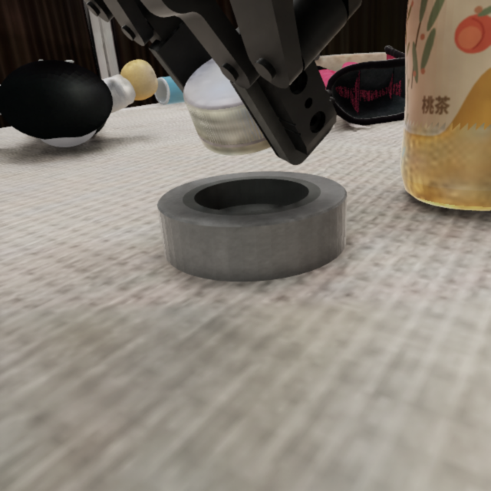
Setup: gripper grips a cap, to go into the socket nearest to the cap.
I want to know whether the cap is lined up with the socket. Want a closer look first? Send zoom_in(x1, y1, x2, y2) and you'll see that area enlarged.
zoom_in(160, 20, 390, 250)
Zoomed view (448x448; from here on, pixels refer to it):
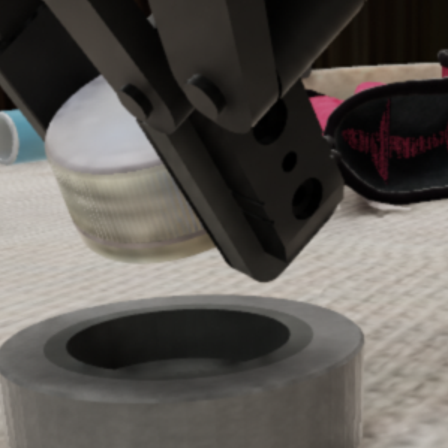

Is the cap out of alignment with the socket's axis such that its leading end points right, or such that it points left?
right

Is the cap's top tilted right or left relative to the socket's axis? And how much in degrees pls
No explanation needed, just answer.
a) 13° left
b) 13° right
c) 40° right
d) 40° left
a

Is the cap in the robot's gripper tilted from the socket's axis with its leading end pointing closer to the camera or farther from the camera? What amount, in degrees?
farther, 25°

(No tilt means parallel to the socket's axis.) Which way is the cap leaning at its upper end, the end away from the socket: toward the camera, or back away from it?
Toward the camera

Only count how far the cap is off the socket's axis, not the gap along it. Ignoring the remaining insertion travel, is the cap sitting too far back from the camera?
Yes.

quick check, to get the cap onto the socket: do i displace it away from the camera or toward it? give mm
toward the camera, 3.6 mm
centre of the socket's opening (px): (177, 337)
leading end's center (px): (181, 192)
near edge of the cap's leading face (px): (198, 255)
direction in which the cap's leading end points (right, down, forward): [0.29, 0.64, 0.71]
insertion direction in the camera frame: [0.06, 0.92, 0.38]
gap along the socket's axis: 26.0 mm
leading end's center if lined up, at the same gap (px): (169, 195)
